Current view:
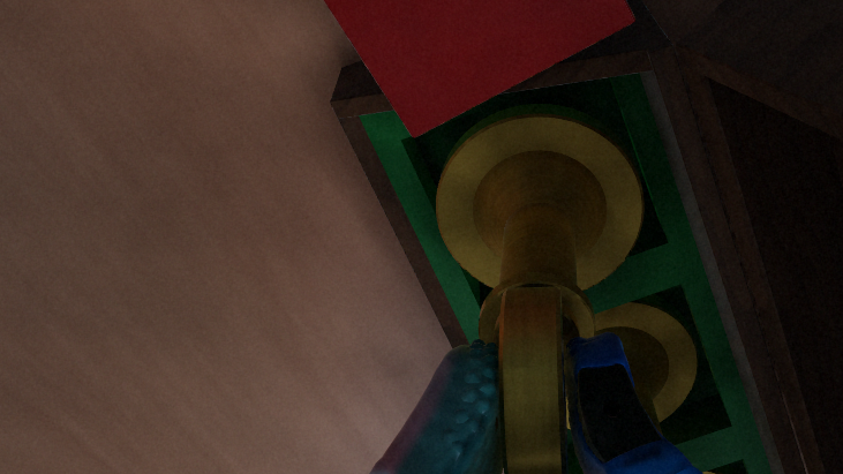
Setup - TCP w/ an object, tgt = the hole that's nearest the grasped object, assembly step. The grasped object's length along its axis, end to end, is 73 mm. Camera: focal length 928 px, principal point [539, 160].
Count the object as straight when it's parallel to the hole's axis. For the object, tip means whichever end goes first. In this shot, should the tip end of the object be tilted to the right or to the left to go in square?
It should be tilted to the left.
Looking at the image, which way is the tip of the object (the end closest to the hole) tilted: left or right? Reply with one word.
right
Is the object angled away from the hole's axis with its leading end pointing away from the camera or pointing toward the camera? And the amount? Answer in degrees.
away, 1 degree
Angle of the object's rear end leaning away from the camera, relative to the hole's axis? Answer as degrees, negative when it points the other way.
-1
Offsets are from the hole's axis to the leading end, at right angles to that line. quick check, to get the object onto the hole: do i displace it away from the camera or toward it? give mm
away from the camera, 3 mm
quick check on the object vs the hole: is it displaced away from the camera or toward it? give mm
toward the camera, 3 mm
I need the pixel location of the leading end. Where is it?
[540, 197]
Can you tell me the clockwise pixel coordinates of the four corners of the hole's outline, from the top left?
[399, 139], [606, 63], [669, 243], [479, 310]
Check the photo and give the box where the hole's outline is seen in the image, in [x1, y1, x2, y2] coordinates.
[399, 63, 669, 310]
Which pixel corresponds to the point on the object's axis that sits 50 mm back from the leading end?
[536, 349]
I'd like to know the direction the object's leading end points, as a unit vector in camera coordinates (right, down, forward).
[0.01, -0.41, 0.91]
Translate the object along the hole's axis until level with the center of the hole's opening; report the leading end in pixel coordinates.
[537, 182]
